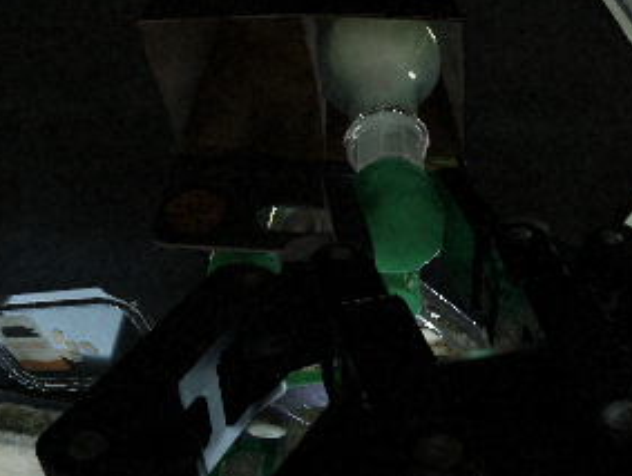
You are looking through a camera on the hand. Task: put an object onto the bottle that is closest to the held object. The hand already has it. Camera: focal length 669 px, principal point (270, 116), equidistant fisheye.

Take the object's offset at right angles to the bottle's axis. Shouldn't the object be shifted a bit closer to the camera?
No
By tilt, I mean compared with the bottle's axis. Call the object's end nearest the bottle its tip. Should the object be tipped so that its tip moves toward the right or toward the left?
Its tip should move toward the right.
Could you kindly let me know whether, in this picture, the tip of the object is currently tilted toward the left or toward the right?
The tip is tilted toward the left.
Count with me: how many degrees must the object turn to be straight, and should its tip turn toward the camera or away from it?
8 degrees, toward the camera.
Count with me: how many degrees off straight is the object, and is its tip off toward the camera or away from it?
8 degrees, away from the camera.
